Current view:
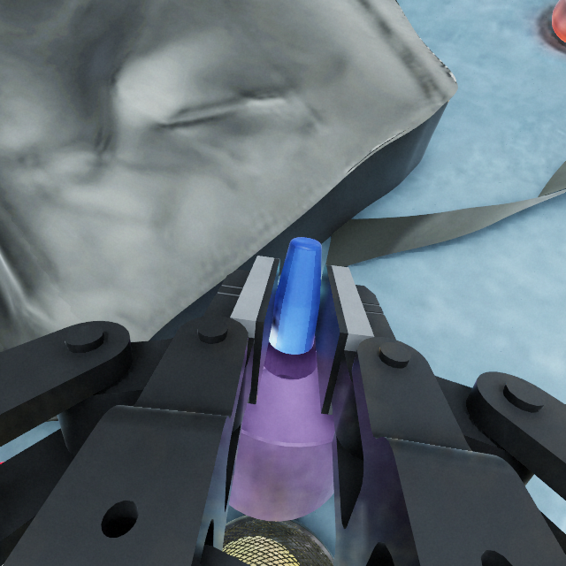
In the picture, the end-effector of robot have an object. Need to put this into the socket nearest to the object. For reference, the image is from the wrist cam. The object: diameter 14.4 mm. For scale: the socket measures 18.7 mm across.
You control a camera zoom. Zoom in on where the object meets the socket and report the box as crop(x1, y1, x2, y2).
crop(180, 200, 380, 400)
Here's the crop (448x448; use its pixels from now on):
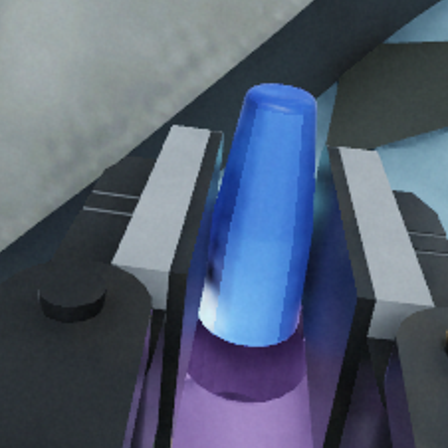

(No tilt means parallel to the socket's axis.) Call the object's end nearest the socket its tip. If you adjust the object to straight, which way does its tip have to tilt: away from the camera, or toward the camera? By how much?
Away from the camera, 8 degrees

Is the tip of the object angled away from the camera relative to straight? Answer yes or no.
no

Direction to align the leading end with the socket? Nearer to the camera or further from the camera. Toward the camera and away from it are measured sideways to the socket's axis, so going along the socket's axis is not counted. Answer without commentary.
nearer

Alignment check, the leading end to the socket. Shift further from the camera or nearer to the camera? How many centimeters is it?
0.3 cm nearer
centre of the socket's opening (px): (243, 349)
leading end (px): (247, 316)
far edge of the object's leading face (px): (252, 289)
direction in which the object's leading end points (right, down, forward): [-0.12, 0.90, 0.41]
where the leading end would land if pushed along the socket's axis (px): (244, 336)
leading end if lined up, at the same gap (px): (247, 329)
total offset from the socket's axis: 0.3 cm
